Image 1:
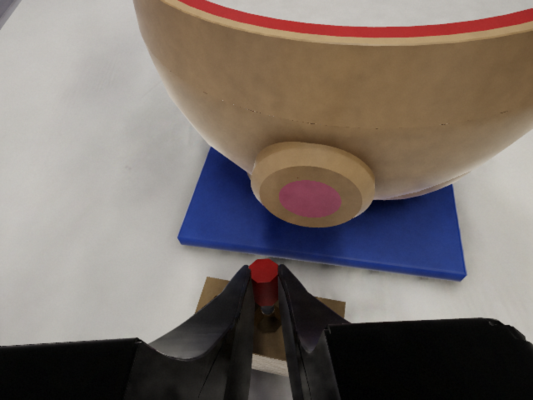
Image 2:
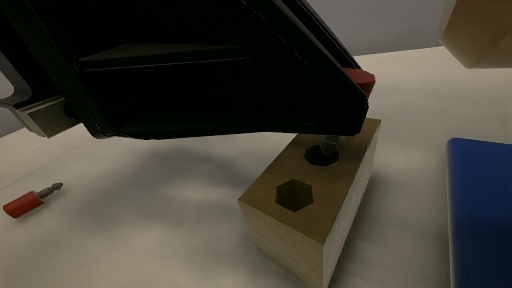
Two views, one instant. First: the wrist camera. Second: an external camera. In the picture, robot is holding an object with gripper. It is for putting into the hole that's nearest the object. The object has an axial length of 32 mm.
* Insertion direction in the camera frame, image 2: [0.20, 0.81, 0.56]
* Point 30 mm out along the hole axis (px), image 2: (320, 81)
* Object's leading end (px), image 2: (325, 154)
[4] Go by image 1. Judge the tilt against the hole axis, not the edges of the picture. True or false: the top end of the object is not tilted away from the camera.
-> False
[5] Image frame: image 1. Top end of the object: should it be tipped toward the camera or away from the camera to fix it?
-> toward
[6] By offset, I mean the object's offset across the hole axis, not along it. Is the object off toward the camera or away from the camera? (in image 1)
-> away from the camera
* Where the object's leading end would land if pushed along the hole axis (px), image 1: (268, 314)
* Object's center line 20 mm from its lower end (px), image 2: (341, 109)
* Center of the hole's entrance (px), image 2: (321, 154)
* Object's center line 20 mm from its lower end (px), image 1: (265, 287)
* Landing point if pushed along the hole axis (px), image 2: (325, 155)
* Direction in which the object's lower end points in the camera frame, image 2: [-0.02, 0.77, 0.64]
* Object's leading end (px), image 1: (268, 313)
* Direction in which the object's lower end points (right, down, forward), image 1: [0.07, 0.76, 0.65]
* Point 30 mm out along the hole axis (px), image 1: (263, 293)
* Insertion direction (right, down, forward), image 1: [0.06, 0.59, 0.81]
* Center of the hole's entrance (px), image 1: (268, 318)
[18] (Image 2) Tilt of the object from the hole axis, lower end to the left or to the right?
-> Left
